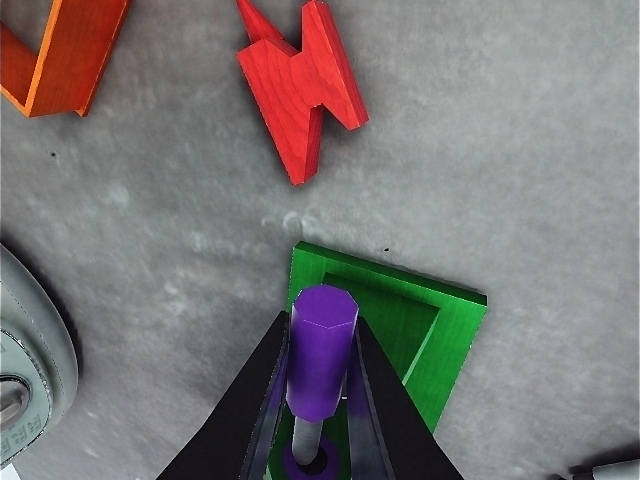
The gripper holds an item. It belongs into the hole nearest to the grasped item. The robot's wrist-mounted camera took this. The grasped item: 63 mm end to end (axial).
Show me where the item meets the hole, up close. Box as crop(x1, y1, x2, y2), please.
crop(230, 350, 360, 480)
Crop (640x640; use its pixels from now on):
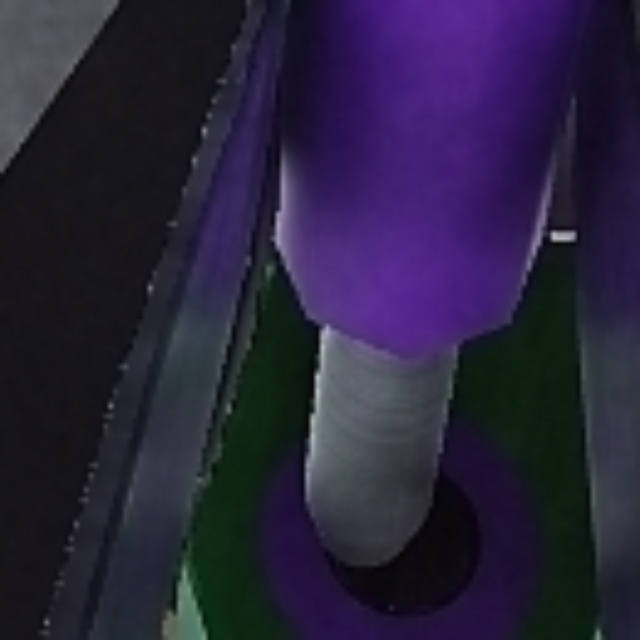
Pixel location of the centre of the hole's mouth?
[402, 536]
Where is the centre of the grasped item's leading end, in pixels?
[363, 521]
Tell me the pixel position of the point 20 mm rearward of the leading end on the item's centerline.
[391, 333]
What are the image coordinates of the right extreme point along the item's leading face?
[415, 531]
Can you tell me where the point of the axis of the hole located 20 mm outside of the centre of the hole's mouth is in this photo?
[436, 328]
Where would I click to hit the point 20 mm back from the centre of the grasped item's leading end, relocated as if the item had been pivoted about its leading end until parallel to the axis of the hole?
[395, 312]
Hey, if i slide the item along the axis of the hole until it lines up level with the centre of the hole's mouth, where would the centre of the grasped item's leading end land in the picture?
[362, 530]
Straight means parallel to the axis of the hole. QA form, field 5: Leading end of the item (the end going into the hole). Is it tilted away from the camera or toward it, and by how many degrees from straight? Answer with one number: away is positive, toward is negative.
4.0°
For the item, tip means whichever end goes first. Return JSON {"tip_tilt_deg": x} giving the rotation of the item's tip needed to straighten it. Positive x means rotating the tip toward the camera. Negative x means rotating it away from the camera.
{"tip_tilt_deg": 4.0}
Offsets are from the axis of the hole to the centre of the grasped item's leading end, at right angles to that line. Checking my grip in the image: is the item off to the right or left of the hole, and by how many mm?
Left, 2.6 mm
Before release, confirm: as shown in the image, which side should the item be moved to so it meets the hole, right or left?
Right
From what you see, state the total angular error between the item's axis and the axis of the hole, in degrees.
4.0
